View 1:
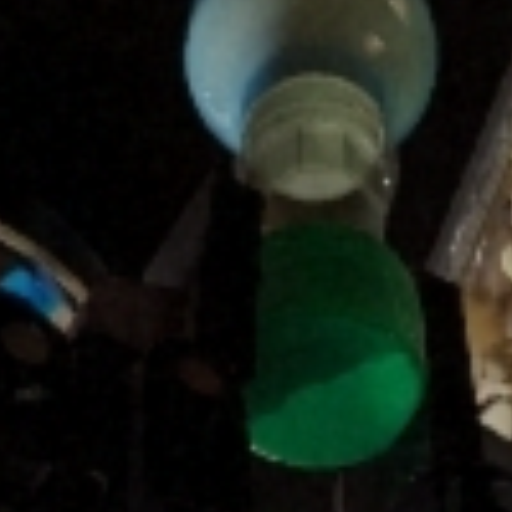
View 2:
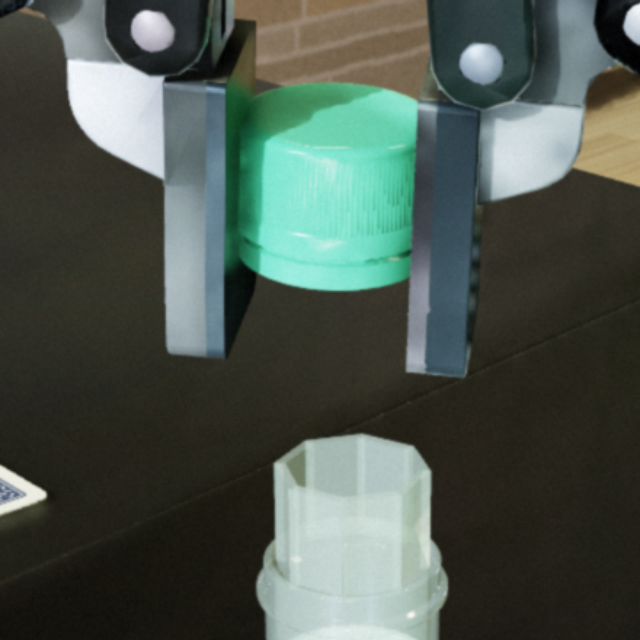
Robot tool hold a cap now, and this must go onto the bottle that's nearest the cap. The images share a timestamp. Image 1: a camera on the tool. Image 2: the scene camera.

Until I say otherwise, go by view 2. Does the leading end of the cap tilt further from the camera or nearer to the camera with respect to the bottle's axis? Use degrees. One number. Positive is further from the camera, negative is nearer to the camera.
4.4
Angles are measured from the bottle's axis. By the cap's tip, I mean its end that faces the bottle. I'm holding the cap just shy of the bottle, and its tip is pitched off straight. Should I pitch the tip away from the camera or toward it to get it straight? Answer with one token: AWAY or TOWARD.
TOWARD
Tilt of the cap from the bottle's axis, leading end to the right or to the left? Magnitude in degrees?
Left, 1.5 degrees
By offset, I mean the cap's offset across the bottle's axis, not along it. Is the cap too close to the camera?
No.
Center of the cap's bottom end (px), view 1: (317, 303)
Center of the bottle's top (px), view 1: (318, 225)
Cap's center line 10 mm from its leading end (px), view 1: (318, 350)
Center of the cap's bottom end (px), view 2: (334, 249)
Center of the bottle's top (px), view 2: (352, 467)
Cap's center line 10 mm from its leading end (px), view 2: (336, 177)
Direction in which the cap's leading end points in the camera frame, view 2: [-0.07, 0.87, 0.48]
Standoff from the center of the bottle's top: 0.0294 m
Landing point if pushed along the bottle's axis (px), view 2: (335, 455)
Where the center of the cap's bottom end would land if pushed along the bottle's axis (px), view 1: (312, 200)
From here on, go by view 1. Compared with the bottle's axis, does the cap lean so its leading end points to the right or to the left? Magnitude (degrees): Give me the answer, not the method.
Right, 0.3 degrees
